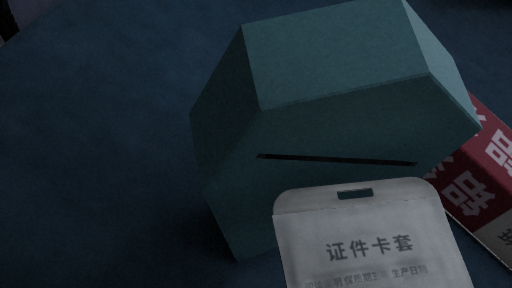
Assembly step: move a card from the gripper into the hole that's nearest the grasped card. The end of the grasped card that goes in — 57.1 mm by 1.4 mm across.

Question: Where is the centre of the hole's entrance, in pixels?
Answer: [342, 160]
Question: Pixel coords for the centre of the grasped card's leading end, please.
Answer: [351, 182]
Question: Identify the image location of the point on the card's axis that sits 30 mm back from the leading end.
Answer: [375, 268]
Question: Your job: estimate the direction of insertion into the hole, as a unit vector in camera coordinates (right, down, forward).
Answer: [-0.18, -0.85, 0.49]
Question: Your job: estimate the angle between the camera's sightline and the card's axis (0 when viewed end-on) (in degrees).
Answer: 65°
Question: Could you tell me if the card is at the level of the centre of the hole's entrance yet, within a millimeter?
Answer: No
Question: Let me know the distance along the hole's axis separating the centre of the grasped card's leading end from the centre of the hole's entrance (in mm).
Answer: 9.8 mm
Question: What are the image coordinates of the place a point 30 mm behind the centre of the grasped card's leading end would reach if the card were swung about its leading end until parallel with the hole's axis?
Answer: [376, 268]
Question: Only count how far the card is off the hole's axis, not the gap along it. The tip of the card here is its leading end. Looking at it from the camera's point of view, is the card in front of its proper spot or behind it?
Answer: front
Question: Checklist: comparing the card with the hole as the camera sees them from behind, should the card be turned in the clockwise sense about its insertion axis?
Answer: Yes
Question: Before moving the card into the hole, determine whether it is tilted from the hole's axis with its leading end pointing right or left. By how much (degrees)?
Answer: 0°
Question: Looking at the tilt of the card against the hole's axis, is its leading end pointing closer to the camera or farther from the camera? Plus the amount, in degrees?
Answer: Farther, 1°
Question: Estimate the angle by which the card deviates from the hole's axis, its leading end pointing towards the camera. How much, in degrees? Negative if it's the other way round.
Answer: -1
